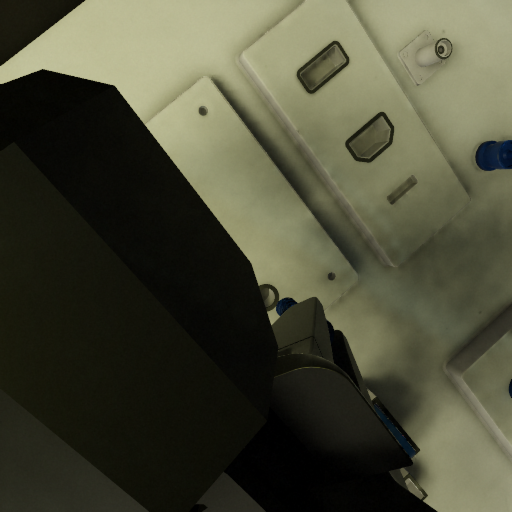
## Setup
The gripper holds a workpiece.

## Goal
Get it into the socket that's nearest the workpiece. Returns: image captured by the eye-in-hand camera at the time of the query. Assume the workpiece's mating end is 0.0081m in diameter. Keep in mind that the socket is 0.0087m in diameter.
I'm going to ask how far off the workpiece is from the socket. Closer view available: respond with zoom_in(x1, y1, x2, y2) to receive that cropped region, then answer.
zoom_in(230, 240, 330, 340)
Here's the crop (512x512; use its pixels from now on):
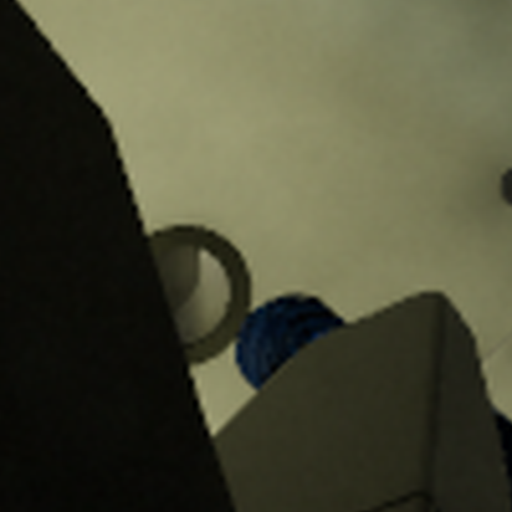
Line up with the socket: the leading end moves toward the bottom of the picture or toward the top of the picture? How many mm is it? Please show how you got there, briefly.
Leading end at x=285, y=342, socket at x=181, y=297
Gap along the axis ≈ 28.5 mm
Pushed straight in, it lands at x=186, y=253
Its miss has a component of 43.5 px toward the top of the picture
Scale that way ≈ 11.41 px/mm
Offset = 43.5 / 11.41 = 3.8 mm
Final answer: down, 3.8 mm
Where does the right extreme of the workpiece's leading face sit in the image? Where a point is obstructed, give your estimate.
x=337, y=337
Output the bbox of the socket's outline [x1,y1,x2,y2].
[131, 247, 231, 347]
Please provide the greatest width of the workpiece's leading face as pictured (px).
111 px
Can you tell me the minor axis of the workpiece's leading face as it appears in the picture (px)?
96 px
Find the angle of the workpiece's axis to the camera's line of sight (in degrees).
29°
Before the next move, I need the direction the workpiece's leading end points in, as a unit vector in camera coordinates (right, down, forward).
[-0.30, -0.24, 0.92]
